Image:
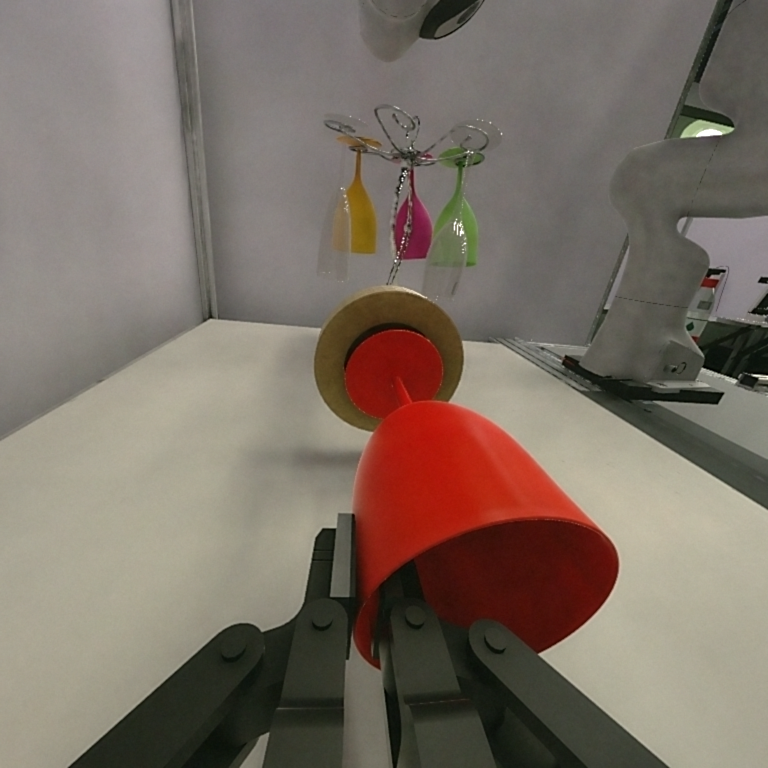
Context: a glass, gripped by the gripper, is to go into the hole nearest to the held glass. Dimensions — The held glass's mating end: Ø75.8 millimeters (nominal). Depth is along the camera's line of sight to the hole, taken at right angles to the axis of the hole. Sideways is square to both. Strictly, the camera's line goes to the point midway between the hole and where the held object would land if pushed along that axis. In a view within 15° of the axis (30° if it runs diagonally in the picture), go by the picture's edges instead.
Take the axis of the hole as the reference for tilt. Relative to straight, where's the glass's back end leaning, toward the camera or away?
It's leaning away from the camera.

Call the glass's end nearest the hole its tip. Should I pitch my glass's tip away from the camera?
Yes.

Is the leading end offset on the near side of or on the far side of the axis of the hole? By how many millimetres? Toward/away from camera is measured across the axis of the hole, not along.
Far side, 0.3 mm

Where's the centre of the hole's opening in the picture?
(390, 369)

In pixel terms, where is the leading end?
(394, 377)

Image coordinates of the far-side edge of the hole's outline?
(406, 406)

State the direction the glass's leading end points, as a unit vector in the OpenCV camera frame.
[-0.15, -0.45, 0.88]

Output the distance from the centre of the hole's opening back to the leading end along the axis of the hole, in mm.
16.5 mm

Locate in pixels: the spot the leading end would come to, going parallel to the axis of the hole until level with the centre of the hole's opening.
(391, 369)

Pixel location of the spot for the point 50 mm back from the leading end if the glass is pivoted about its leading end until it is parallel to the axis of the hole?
(406, 407)
